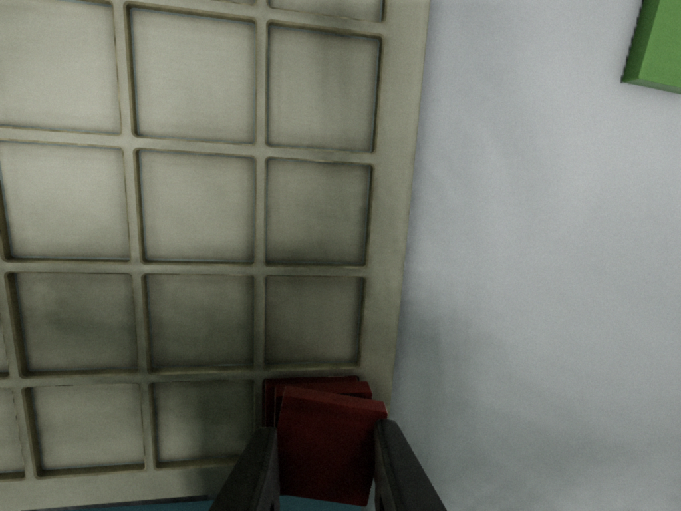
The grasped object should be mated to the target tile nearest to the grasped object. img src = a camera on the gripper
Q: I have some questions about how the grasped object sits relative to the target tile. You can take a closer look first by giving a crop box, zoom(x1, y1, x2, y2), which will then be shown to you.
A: zoom(240, 330, 410, 500)
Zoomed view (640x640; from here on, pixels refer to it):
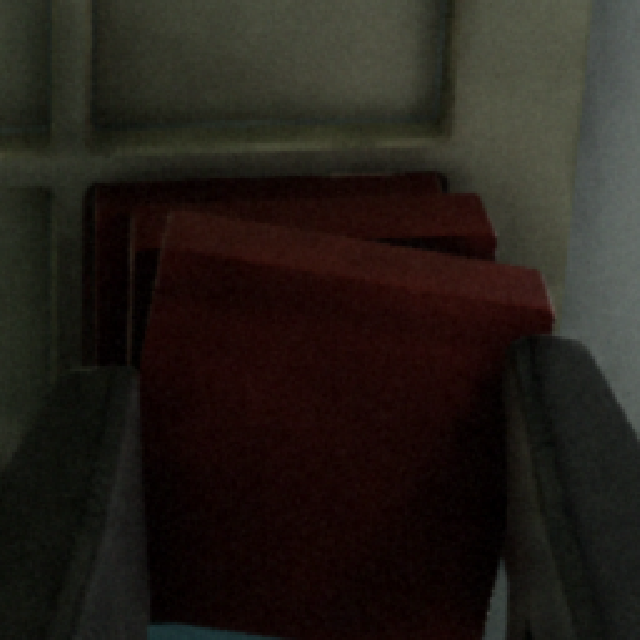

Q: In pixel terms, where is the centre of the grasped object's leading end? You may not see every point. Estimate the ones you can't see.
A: (323,412)

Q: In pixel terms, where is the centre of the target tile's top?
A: (310,401)

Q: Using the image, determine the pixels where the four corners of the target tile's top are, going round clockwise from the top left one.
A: (130,247), (501,230), (473,540), (122,570)

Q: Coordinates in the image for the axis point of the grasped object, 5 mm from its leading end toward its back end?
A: (323,460)

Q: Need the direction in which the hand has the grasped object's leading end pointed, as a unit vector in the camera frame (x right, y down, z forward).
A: [-0.04, -0.14, 0.99]

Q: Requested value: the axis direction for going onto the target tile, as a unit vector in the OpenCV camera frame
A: [-0.17, -0.24, 0.96]

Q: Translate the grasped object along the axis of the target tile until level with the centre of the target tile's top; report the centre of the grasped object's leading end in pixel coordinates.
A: (315,372)

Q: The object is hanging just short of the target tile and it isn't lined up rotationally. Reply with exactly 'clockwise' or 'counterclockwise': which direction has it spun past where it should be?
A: clockwise

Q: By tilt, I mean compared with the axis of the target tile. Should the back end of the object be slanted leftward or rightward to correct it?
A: It should be slanted rightward.

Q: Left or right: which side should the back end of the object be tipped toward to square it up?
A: Right

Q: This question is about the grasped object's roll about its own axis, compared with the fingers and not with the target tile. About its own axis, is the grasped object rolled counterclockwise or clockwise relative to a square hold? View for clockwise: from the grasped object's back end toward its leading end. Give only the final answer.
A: Clockwise

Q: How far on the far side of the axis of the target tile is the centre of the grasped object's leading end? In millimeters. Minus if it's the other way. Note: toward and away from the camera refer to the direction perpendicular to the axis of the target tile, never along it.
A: -2.2

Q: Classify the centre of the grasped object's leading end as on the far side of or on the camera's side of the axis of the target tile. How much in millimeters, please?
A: 2.2 mm to the camera's side

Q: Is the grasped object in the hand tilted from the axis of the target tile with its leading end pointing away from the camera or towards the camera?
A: Away

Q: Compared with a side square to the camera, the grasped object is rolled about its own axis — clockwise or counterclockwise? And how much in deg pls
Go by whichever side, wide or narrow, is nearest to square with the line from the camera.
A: 12 degrees clockwise
